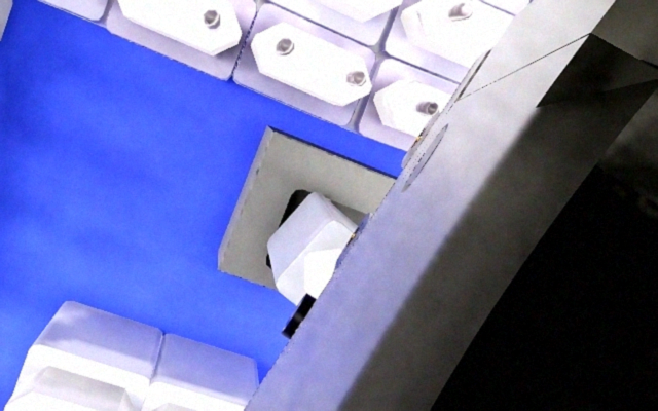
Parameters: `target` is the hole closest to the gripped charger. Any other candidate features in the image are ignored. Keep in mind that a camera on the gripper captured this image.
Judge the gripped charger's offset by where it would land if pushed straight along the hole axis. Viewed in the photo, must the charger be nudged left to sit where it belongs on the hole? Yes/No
No

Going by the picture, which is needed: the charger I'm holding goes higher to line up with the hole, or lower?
higher

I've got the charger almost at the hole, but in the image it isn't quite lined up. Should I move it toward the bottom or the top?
top

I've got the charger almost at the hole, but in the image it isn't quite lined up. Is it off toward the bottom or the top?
bottom

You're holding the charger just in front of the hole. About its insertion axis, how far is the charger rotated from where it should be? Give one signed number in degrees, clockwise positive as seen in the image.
+20°
